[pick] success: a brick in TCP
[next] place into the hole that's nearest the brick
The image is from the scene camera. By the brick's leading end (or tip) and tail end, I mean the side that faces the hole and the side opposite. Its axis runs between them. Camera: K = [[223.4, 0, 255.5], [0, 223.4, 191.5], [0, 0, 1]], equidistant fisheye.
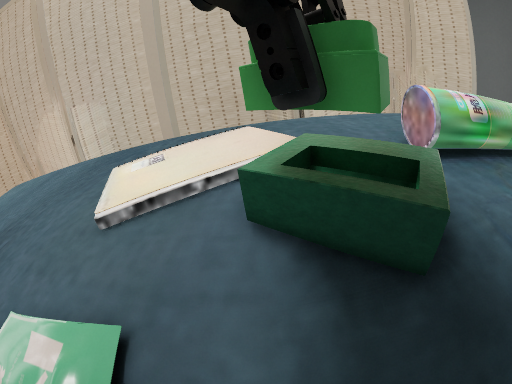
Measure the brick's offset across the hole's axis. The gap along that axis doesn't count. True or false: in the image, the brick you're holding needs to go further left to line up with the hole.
False

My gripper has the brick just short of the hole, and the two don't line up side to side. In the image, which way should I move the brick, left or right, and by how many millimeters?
Right, 16.9 mm

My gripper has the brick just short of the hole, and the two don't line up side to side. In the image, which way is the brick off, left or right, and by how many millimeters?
Left, 16.9 mm
